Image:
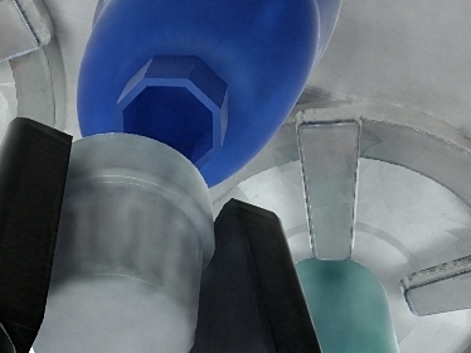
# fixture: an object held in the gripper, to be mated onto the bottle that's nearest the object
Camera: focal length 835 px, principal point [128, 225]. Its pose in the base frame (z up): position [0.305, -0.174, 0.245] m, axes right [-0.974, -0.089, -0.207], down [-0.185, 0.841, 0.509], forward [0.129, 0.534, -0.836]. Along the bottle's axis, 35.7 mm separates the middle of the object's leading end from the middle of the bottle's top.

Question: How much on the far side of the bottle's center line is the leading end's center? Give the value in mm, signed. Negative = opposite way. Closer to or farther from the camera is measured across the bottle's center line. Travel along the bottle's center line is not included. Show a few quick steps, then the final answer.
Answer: Leading end at [119, 210], bottle at [167, 128]
Gap along the axis ≈ 35.7 mm
Pushed straight on, it lands at [165, 105]
Its miss has a component of 19.9 px towards the camera
Scale that way ≈ 5.35 px/mm
Offset = 19.9 / 5.35 = 3.7 mm
Final answer: -3.7
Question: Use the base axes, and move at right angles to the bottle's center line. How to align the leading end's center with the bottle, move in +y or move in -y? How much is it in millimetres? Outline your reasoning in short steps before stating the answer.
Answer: Move right ≈ 1.8 mm, along [-0.97, 0.25, 0.00]
Move away from the camera ≈ 3.7 mm, along [0.25, 0.97, 0.00]
y: 1.8 × 0.25 + 3.7 × 0.97 = 4.0 mm
Final answer: +y, 4.0 mm
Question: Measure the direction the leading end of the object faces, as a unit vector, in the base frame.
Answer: [0.18, -0.10, -0.98]
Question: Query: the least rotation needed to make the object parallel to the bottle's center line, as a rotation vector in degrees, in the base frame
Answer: [6, 10, 0]
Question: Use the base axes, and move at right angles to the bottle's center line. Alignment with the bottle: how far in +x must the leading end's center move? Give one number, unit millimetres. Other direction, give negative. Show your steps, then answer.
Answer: Move right ≈ 1.8 mm, along [-0.97, 0.25, 0.00]
Move away from the camera ≈ 3.7 mm, along [0.25, 0.97, 0.00]
x: 1.8 × -0.97 + 3.7 × 0.25 = -0.8 mm
Final answer: -0.8
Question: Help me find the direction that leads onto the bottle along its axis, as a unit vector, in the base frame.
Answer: [0.00, 0.00, -1.00]
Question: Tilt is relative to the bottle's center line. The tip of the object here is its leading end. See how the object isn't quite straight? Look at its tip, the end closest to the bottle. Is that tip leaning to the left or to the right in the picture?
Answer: Left
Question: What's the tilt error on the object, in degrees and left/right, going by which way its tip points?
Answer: 11° left
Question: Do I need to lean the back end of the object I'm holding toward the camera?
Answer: Yes.
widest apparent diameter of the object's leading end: 185 px
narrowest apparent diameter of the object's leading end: 147 px
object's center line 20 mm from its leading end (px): [111, 314]
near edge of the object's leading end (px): [151, 135]
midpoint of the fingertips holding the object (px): [120, 226]
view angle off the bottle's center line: 26 degrees
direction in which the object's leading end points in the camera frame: [0.04, -0.61, 0.79]
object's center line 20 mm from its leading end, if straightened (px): [81, 297]
